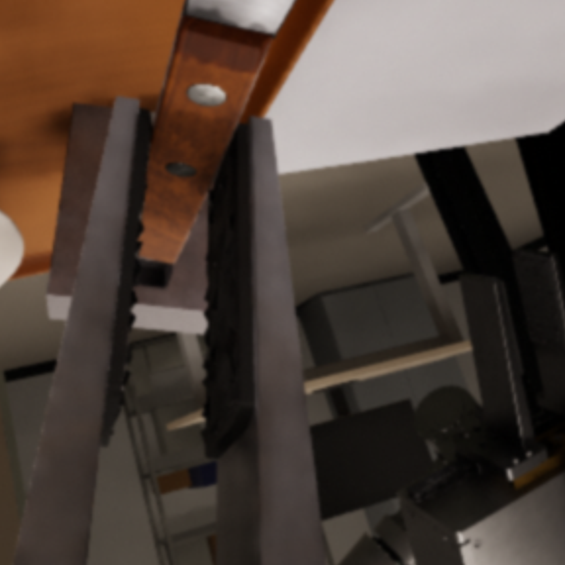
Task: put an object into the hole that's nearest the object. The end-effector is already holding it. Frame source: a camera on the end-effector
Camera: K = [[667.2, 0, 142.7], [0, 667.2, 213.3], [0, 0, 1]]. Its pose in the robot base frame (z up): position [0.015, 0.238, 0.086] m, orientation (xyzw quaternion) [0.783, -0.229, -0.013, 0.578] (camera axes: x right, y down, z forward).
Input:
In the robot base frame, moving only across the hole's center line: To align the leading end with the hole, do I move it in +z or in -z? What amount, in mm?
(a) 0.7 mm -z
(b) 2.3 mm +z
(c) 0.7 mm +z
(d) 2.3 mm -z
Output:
d
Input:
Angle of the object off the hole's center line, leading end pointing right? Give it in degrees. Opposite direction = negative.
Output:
0
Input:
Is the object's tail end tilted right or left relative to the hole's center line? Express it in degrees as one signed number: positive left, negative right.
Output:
0
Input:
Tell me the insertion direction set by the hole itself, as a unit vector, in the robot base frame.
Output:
[-0.48, -0.88, 0.00]
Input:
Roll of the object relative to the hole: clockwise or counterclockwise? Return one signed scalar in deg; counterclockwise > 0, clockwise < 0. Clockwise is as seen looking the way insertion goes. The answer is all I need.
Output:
-7
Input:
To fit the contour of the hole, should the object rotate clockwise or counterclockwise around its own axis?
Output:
Counterclockwise
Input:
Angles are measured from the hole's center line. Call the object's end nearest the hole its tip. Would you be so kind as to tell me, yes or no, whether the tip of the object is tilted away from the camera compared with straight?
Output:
Yes
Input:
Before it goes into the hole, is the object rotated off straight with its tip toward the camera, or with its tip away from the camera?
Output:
It's rotated with its tip away from the camera.
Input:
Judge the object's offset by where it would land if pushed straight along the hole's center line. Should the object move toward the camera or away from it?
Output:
away
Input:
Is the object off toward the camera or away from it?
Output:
toward
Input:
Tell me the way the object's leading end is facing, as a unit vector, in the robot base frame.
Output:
[-0.46, -0.89, -0.02]
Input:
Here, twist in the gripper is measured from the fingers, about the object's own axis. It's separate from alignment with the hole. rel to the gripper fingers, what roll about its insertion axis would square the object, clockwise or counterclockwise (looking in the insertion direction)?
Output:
counterclockwise
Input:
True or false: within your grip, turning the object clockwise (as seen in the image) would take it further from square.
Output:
True
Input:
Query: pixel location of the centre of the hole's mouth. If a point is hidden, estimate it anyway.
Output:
x=143, y=265
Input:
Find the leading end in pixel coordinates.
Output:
x=153, y=243
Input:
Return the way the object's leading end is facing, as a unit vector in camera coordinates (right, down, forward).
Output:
[-0.09, 0.34, 0.94]
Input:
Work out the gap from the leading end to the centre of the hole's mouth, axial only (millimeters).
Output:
28.5
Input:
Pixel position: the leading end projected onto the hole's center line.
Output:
x=154, y=235
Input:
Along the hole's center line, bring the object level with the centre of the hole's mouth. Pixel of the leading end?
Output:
x=142, y=273
